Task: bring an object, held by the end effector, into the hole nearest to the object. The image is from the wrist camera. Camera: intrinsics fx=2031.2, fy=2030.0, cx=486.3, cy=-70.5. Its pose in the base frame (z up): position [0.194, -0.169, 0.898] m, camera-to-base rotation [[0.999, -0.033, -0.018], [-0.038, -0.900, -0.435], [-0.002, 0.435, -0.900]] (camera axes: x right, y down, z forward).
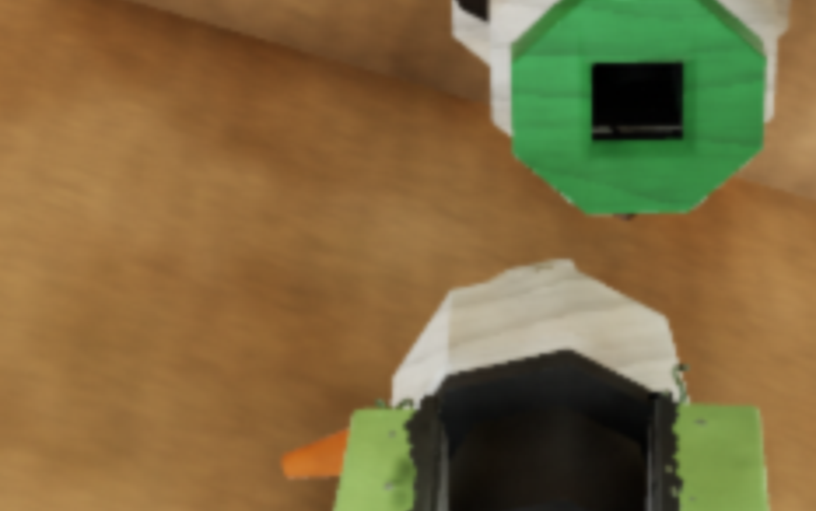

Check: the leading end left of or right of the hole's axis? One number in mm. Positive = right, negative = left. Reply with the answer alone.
-10.7

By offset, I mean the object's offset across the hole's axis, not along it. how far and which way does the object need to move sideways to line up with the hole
10.7 mm right

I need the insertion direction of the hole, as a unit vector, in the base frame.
[0.00, 0.00, -1.00]

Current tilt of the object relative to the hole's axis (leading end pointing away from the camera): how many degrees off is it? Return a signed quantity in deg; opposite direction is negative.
+4

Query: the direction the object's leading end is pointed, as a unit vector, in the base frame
[0.01, -0.07, -1.00]

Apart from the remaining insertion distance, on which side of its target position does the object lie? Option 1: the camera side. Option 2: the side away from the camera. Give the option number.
2

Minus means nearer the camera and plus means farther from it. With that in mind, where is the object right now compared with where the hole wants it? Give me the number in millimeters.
+9.7 mm

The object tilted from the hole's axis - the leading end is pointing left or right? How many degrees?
0 degrees

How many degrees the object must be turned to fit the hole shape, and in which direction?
13° clockwise

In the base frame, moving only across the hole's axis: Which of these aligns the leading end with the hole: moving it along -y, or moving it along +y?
+y

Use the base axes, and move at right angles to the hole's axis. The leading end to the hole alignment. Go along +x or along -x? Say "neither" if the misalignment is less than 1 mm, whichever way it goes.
+x

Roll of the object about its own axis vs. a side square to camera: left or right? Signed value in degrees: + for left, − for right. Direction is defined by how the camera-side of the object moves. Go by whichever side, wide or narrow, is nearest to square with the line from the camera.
+13

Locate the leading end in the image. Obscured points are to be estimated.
(541, 287)

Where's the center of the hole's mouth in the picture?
(638, 108)

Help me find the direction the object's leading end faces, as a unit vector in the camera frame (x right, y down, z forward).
[0.01, -0.38, 0.93]

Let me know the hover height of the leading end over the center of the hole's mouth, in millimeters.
15.0 mm

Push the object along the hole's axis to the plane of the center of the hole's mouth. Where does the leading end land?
(537, 199)

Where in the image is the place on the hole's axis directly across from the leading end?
(648, 192)
